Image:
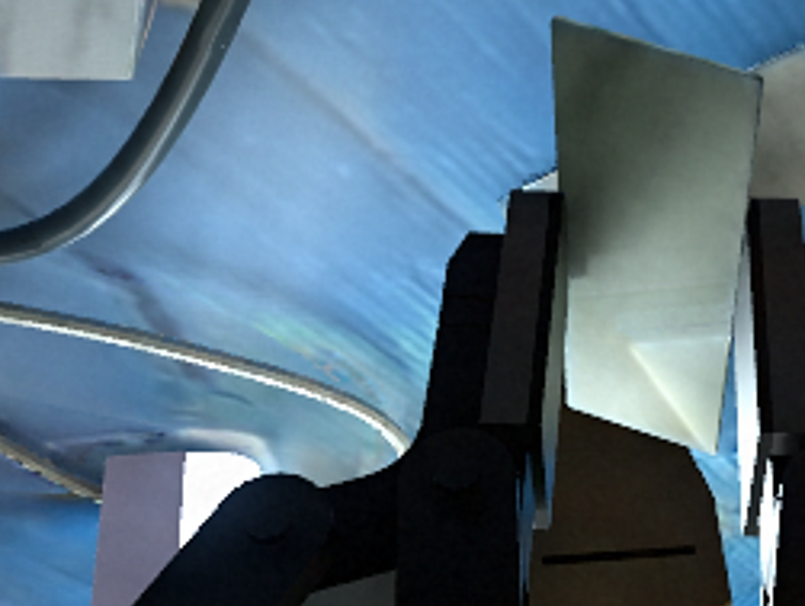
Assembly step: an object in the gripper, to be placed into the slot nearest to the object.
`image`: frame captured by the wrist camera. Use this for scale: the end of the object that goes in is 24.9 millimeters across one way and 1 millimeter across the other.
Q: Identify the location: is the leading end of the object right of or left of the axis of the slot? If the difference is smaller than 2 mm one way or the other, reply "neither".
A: right
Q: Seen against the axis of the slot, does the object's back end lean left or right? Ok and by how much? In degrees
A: 0°
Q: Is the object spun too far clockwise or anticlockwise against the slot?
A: clockwise
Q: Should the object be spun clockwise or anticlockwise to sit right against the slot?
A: anticlockwise
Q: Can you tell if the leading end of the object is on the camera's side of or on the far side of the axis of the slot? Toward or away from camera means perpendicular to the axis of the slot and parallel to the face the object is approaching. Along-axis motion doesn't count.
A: far side
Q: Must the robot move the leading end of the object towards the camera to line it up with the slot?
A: yes
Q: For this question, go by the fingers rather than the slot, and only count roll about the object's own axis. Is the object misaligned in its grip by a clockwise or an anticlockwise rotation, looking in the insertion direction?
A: Clockwise
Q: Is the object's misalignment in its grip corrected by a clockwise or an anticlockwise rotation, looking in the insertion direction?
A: Anticlockwise
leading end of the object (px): x=640, y=430
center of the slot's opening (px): x=618, y=555
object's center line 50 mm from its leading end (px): x=650, y=182
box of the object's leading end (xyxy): [568, 402, 715, 459]
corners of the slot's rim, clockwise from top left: x=541, y=556, x=694, y=545, x=696, y=554, x=541, y=565
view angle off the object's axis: 37°
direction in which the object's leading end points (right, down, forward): [-0.01, 0.66, 0.75]
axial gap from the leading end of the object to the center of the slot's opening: 31 mm
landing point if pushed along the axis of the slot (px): x=635, y=543
